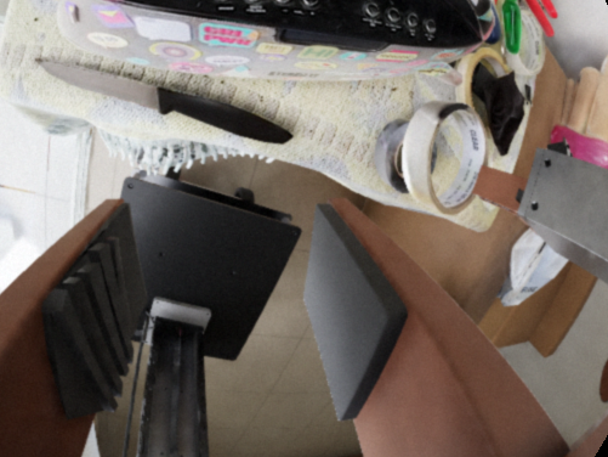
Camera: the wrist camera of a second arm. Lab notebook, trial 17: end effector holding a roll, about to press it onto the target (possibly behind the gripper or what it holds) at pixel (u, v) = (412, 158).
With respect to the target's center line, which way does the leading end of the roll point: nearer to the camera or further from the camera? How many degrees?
nearer, 6 degrees
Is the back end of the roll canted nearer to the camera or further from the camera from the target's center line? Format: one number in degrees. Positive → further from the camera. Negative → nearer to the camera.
6
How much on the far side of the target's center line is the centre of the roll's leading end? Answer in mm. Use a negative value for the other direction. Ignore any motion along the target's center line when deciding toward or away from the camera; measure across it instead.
0.5
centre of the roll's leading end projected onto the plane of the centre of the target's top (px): (416, 145)
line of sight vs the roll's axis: 52 degrees
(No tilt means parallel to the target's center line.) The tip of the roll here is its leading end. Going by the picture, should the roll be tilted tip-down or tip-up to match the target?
tip-up
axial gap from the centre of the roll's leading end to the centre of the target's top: 30.9 mm
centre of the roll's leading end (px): (437, 153)
